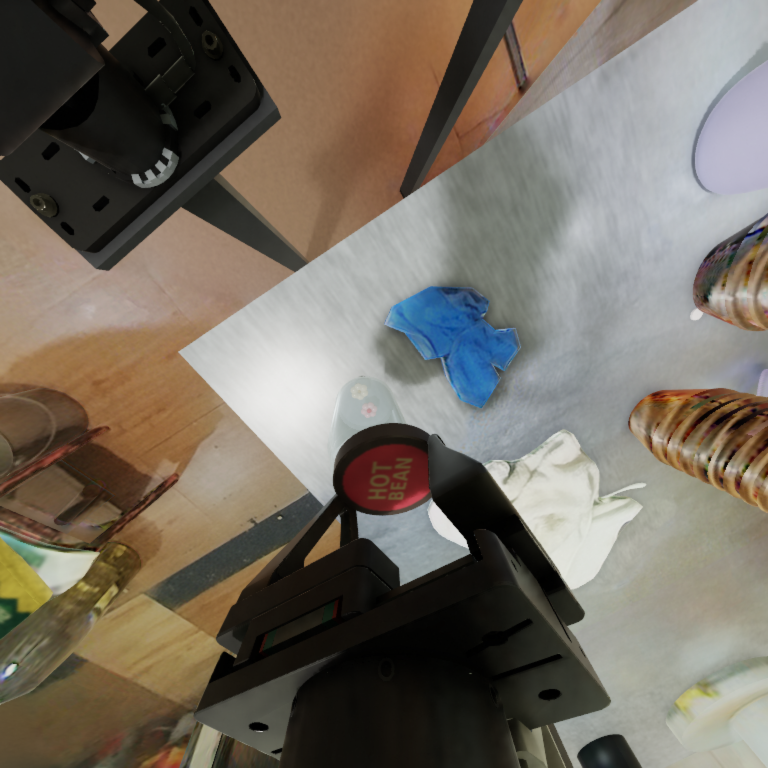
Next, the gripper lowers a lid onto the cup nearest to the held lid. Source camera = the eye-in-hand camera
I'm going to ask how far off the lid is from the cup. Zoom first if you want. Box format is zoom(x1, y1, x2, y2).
zoom(310, 350, 490, 530)
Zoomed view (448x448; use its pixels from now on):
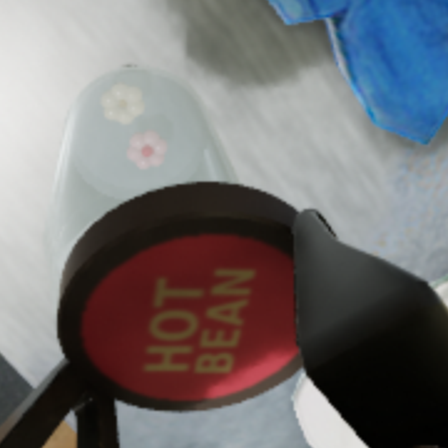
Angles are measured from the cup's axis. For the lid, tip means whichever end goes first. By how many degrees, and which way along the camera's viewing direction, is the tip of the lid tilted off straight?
10° toward the camera
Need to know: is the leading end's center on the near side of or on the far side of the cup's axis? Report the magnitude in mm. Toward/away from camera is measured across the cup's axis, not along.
Near side, 7.4 mm
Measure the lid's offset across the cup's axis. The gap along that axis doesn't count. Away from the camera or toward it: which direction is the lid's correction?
Away from the camera.
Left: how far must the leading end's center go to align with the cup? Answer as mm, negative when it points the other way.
10.7
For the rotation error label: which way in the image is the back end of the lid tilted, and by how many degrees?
Left, 2°
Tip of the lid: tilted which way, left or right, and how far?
2° to the right
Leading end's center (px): (195, 289)
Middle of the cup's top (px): (156, 292)
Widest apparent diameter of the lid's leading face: 268 px
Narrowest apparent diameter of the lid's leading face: 191 px
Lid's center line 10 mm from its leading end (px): (200, 319)
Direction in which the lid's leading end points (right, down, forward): [-0.11, -0.47, 0.88]
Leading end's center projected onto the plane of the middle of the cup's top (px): (189, 264)
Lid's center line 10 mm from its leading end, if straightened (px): (200, 313)
